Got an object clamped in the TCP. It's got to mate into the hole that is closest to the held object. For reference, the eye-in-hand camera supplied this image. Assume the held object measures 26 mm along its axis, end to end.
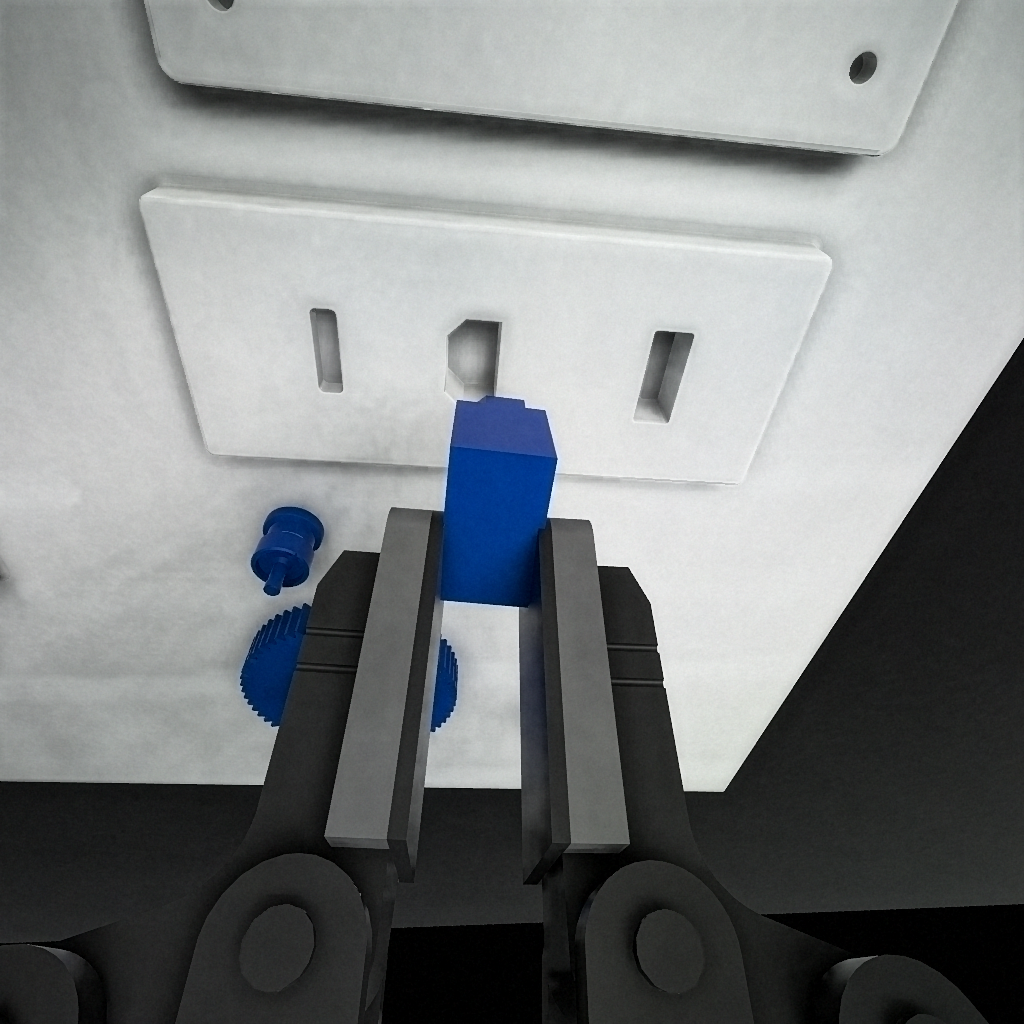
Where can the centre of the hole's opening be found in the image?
(472, 367)
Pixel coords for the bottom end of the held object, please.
(492, 447)
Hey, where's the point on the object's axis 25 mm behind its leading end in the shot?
(493, 528)
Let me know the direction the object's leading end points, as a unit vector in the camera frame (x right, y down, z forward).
[-0.03, -0.48, 0.88]
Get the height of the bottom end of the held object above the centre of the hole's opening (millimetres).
27 mm
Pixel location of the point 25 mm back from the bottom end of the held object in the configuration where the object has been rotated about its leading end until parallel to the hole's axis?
(492, 558)
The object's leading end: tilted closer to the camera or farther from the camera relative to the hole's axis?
Farther
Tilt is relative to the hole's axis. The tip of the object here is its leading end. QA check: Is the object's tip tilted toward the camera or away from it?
The tip is tilted 11° away from the camera.
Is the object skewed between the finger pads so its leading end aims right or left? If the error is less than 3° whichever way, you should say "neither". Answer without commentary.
neither
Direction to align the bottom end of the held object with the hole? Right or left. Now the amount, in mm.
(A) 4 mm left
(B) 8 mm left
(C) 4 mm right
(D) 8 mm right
A
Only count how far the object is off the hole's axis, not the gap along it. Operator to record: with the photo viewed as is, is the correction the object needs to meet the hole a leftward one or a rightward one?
Leftward
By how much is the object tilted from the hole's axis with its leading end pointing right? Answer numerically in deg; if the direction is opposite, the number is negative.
0
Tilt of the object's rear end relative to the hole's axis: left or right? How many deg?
0°
